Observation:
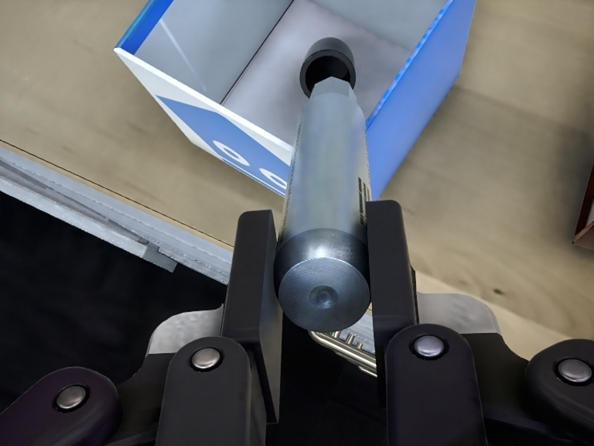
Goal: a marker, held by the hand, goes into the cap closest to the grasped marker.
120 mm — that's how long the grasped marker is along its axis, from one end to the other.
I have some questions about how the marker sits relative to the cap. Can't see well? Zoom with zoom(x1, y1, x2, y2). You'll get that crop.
zoom(250, 10, 420, 180)
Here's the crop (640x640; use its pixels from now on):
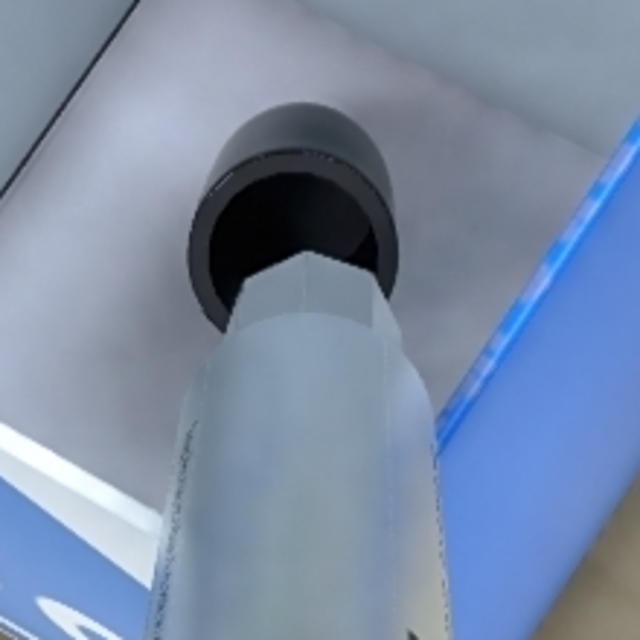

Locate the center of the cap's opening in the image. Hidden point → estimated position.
[292, 258]

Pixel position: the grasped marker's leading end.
[311, 338]

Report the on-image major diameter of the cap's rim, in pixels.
172

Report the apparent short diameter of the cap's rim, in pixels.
168

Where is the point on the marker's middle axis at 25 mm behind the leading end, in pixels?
[306, 436]

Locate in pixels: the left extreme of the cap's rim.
[206, 256]

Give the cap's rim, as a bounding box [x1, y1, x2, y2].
[207, 171, 377, 341]

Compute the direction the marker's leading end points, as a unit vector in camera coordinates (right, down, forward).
[0.06, -0.48, 0.87]

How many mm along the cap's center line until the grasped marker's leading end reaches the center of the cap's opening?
Can't tell exactly when looking along the axis: roughly 20 to 48 mm. A look from the side would help.

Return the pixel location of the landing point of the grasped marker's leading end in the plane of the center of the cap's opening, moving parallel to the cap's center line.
[319, 253]

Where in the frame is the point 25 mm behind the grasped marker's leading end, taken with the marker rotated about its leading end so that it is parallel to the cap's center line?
[304, 415]

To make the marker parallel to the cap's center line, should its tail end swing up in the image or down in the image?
up

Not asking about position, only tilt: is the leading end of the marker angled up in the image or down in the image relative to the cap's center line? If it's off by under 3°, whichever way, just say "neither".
up

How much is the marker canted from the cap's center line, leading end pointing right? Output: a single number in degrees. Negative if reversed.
0

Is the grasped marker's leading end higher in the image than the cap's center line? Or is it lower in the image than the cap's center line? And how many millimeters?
1 mm higher
